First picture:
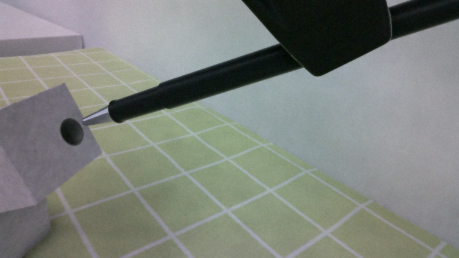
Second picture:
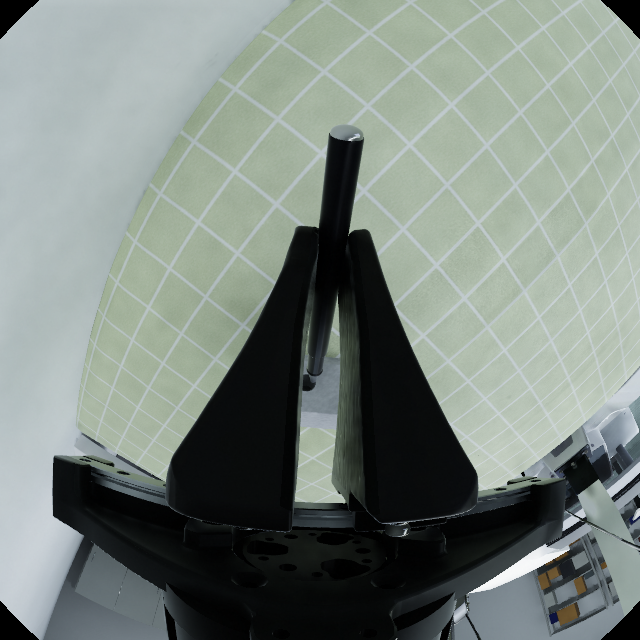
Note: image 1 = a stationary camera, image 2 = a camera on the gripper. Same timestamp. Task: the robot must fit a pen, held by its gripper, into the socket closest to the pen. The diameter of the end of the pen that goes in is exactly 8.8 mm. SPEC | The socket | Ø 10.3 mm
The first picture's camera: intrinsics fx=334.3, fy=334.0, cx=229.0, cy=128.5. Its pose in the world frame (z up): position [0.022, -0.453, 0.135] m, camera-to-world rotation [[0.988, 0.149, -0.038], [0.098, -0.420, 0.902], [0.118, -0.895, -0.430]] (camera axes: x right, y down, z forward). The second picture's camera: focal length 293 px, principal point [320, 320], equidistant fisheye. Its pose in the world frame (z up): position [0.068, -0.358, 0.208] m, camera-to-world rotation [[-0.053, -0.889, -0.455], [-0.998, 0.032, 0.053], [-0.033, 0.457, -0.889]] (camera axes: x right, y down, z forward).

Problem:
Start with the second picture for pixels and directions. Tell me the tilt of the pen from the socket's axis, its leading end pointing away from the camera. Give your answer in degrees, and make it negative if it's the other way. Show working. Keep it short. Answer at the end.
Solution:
If it were straight, the pen would be seen about 23° from end-on
It's seen about 23° from end-on
Its tail end leans 23 - 23 = 0°
Final answer: 0
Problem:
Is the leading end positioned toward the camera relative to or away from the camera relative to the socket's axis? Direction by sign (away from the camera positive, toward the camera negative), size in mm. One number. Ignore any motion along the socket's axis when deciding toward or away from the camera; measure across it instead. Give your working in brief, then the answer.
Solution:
The second picture: leading end at [313, 380], socket at [306, 382]
The first picture: leading end at [84, 122], socket at [72, 132]
Let g be the gap along the axis, d the offset away from the second picture's camera, and s the offset to the right in the second picture
s ≈ 3.7 mm
In the second picture it looks 1.8 mm out along the axis: 0.37 g + 0.93 d - 0.03 s = 1.8
In the first picture it looks 5.2 mm out along the axis: 0.7 g + 0.1 d - 0.71 s = 5.2
Solving: g = 11.5 mm, d = -2.5 mm
Final answer: -2.5
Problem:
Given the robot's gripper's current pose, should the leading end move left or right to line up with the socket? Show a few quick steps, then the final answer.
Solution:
Leading end at [313, 380], socket at [306, 382]
Gap along the axis ≈ 11.6 mm
Pushed straight in, it lands at [311, 387]
Its miss has a component of 6.1 px right
Scale that way ≈ 1.65 px/mm
Offset = 6.1 / 1.65 = 3.7 mm
Final answer: Left
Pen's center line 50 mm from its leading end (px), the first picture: [201, 84]
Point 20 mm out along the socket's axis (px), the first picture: [110, 119]
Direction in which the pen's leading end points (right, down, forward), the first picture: [-0.91, 0.23, 0.36]
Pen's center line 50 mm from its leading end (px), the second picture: [319, 334]
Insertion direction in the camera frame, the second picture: [-0.08, 0.56, 0.83]
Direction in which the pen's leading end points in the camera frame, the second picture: [-0.07, 0.57, 0.82]
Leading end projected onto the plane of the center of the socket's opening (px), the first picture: [62, 129]
